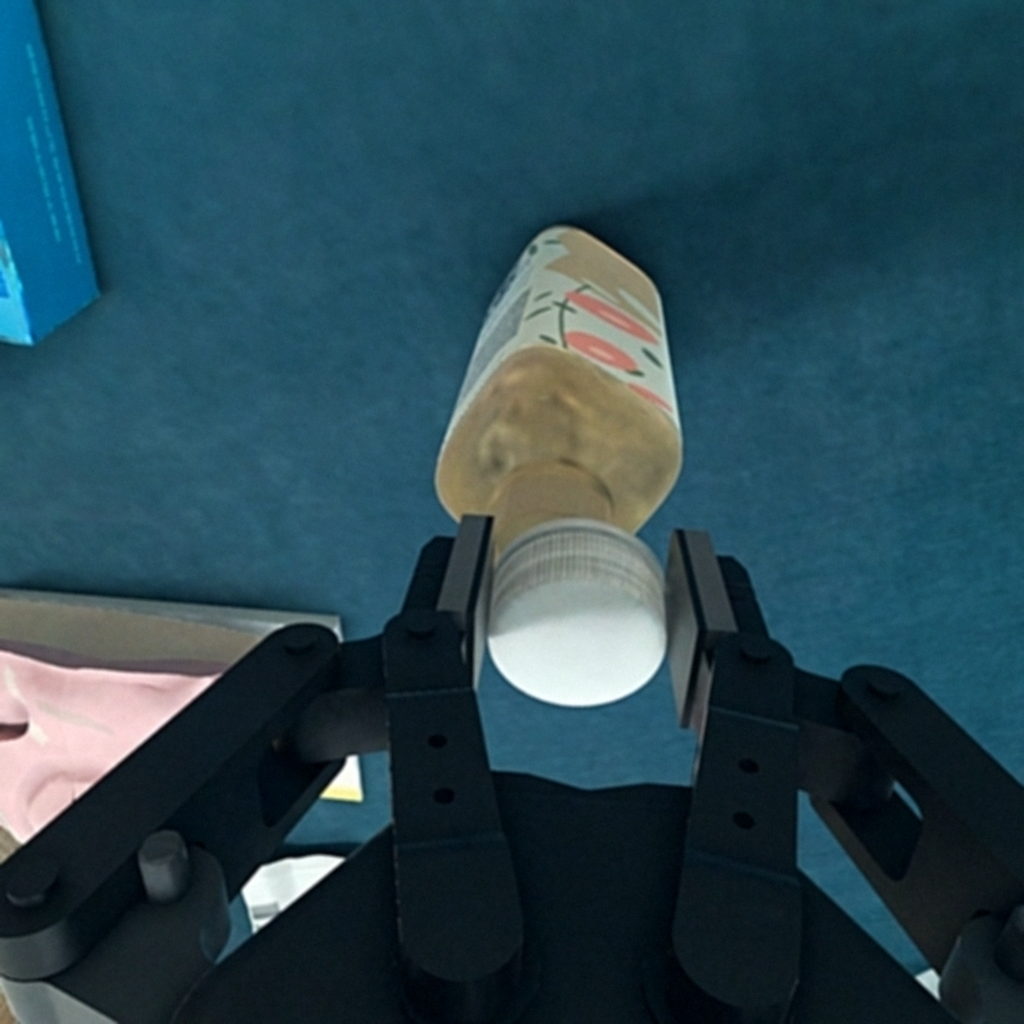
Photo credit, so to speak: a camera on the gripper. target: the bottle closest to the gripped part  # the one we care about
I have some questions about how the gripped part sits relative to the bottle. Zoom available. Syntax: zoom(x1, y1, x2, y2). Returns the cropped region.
zoom(440, 400, 760, 720)
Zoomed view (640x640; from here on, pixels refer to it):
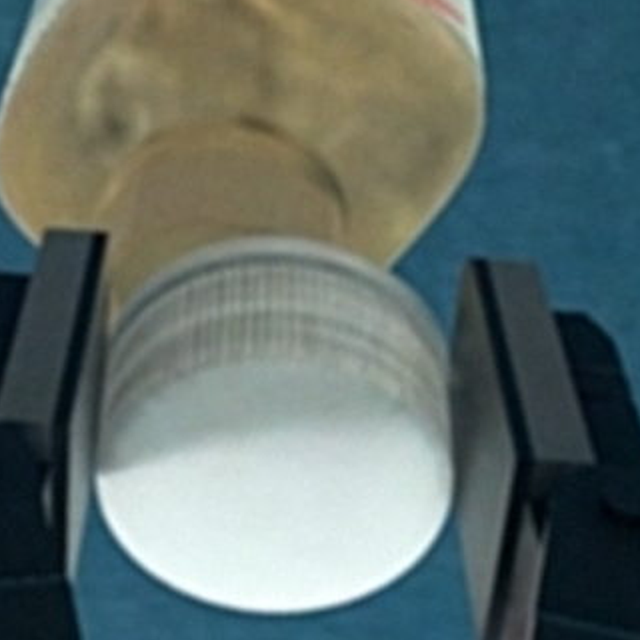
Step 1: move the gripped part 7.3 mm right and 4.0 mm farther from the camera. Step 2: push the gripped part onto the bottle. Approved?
Not yet. That move goes the wrong way. Move the gripped part 7.3 mm left and 4.0 mm farther from the camera. Then guide it straight on.
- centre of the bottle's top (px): [213, 331]
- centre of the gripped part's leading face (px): [274, 375]
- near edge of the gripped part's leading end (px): [287, 234]
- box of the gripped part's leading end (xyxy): [102, 234, 448, 500]
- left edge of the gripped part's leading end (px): [102, 364]
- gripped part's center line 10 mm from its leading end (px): [273, 436]
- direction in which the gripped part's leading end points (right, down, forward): [0.07, -0.57, 0.82]
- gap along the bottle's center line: 12.5 mm
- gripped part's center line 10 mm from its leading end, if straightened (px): [271, 433]
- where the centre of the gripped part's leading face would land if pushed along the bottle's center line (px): [277, 309]
